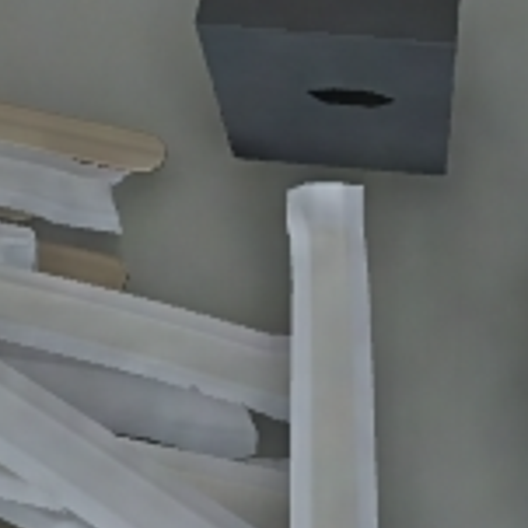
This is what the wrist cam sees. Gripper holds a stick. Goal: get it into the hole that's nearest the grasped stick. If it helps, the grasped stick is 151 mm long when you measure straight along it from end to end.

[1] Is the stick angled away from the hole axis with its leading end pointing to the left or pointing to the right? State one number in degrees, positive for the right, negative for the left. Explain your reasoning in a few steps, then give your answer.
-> Leading end at x=325, y=184
30 mm back along its center line: x=329, y=413
If it were straight, that would be at x=293, y=412
The difference has a component of 36.0 px to the right
At about 8.08 px/mm, that's 36.0 / 8.08 = 4.5 mm
Its back end leans asin(4.5 / 30) = 9° that way, so its leading end points to the left
Answer: -9
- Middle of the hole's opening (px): x=349, y=97
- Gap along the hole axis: 14.2 mm
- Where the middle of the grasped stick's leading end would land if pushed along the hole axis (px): x=338, y=94
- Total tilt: 9 degrees
